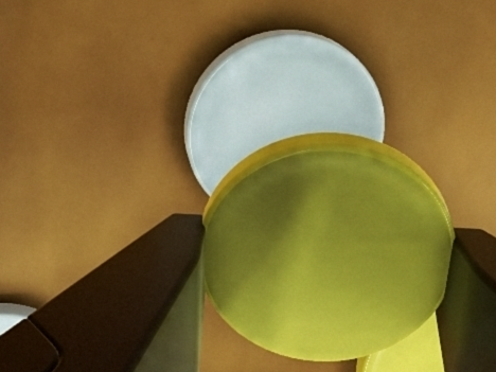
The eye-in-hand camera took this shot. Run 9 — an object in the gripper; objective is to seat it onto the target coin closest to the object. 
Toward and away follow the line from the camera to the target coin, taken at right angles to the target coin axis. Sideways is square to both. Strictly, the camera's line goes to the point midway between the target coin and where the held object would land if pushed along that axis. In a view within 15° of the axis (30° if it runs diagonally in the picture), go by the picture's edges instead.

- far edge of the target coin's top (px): (333, 212)

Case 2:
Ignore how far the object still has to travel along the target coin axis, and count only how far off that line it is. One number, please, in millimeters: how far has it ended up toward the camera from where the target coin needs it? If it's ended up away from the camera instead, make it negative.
-2.5 mm

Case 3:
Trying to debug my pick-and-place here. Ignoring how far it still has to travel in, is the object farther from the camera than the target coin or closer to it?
Farther
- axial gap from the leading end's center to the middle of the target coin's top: 27.6 mm
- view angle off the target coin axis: 22 degrees

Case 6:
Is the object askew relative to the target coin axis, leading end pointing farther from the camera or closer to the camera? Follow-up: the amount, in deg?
closer, 1 degree
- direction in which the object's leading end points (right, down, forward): [0.06, -0.44, 0.90]
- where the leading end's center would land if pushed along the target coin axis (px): (277, 159)
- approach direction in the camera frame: [-0.12, -0.33, 0.94]
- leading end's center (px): (324, 243)

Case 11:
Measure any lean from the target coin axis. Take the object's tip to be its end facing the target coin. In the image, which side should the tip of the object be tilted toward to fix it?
Left

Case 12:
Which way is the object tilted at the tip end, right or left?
Right
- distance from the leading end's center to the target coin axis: 3.9 mm
